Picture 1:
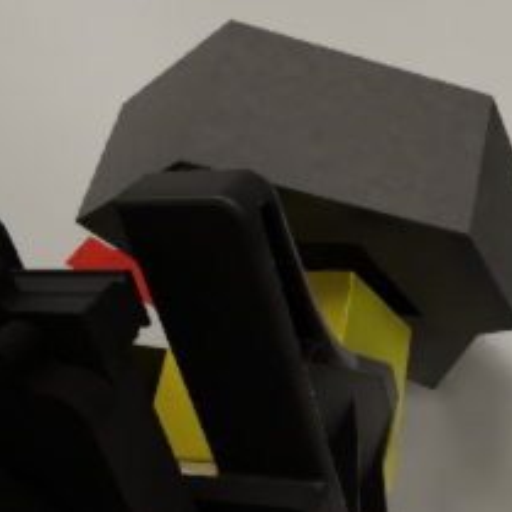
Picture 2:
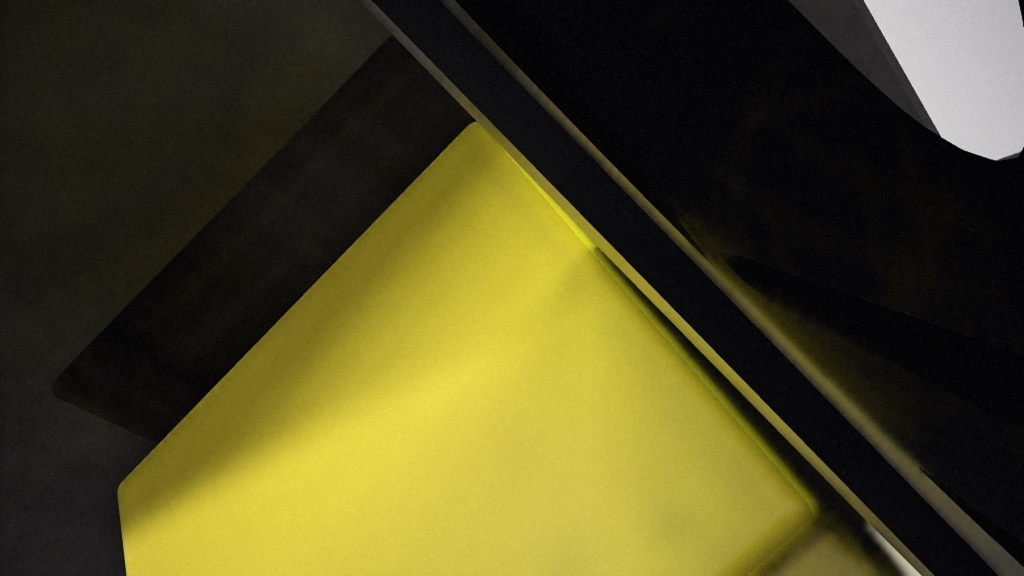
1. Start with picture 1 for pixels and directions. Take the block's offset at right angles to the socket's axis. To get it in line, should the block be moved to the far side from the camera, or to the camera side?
To the camera side, 8 mm.
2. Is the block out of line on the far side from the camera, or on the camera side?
On the far side from the camera, 8 mm.
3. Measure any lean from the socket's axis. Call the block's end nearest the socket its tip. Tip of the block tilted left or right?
Left
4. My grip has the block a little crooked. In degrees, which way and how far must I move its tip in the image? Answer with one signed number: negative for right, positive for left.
-4°
